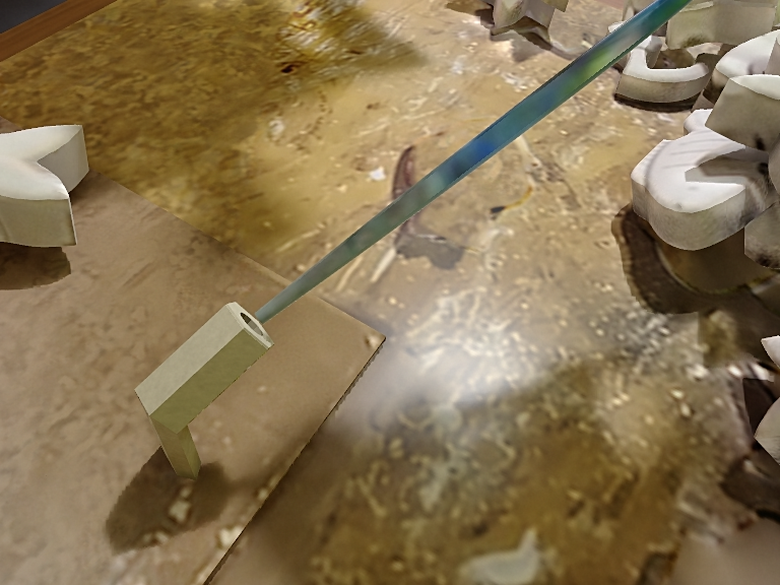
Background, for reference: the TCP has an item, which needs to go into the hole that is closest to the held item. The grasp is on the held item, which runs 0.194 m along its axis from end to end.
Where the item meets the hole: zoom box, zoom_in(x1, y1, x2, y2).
zoom_in(240, 210, 380, 350)
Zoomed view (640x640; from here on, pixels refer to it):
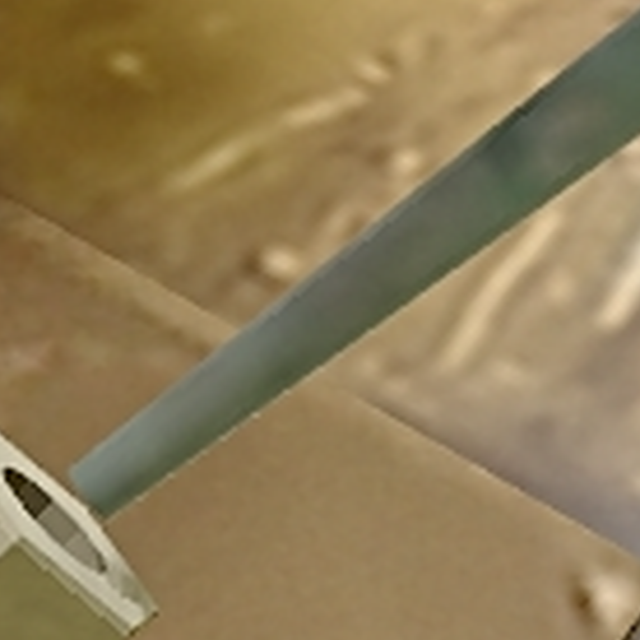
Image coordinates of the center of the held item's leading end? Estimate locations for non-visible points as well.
(88, 496)
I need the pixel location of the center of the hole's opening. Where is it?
(55, 520)
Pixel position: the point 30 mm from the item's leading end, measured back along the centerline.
(525, 157)
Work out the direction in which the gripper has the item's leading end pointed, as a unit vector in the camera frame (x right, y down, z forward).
[-0.79, 0.61, -0.03]
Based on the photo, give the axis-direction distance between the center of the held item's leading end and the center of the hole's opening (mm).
3 mm
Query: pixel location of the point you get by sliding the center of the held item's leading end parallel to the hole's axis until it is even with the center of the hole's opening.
(54, 527)
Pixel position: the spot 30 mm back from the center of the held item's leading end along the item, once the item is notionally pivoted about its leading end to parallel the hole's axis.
(493, 120)
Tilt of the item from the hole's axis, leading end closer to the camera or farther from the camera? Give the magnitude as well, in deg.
closer, 2°
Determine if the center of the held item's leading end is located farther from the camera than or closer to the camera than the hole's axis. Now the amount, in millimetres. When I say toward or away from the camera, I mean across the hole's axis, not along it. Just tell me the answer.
closer, 2 mm
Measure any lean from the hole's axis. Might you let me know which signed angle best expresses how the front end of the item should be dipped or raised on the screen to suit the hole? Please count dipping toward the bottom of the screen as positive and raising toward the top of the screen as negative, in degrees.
+5°
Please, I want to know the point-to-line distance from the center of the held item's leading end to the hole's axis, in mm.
2 mm
